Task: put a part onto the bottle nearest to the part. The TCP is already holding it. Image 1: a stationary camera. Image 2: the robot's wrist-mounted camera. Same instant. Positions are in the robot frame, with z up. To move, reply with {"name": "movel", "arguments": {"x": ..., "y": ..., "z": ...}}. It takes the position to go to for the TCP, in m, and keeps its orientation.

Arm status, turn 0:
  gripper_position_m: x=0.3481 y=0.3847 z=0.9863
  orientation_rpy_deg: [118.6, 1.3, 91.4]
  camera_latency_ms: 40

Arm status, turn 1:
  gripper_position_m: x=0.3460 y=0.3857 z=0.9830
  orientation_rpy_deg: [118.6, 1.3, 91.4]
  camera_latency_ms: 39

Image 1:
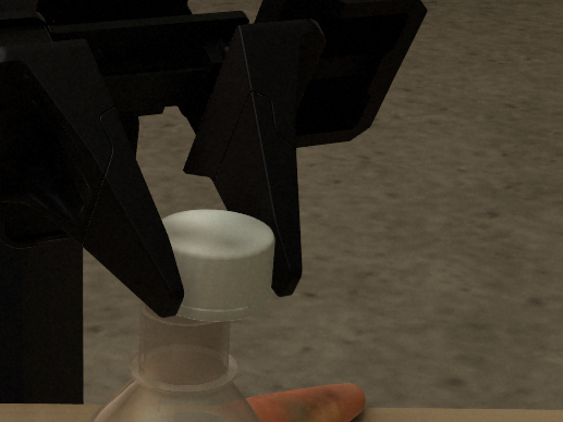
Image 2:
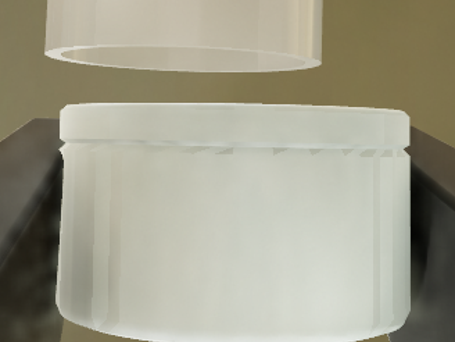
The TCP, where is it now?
x=0.3460 y=0.3857 z=0.9830
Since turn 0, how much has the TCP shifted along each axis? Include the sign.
x=-0.0021 y=0.0010 z=-0.0033
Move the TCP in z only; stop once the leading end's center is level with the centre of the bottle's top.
{"name": "movel", "arguments": {"x": 0.3460, "y": 0.3857, "z": 0.9790}}
